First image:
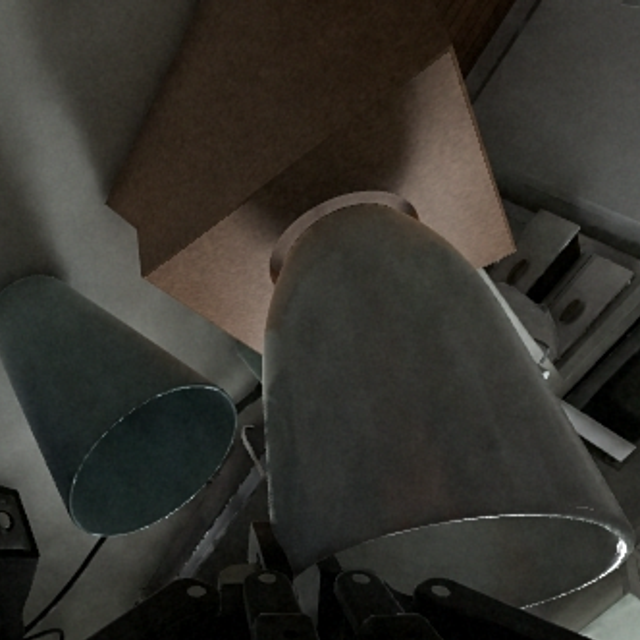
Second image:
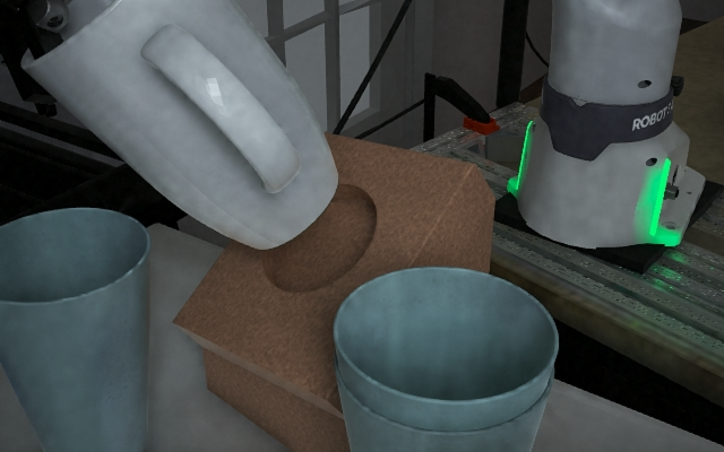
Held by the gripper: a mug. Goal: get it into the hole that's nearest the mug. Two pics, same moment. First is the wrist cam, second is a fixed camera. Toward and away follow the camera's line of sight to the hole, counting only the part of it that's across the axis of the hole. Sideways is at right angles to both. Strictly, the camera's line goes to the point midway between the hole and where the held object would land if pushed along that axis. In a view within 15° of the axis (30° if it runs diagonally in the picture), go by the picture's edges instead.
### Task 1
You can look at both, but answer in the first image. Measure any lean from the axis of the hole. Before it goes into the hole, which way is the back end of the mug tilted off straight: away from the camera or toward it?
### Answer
The back end is tilted 13° toward the camera.

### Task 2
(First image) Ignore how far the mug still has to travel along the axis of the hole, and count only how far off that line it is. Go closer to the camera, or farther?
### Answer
Farther.

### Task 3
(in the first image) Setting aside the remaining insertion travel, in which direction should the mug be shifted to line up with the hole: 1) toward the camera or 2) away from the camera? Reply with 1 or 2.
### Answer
2
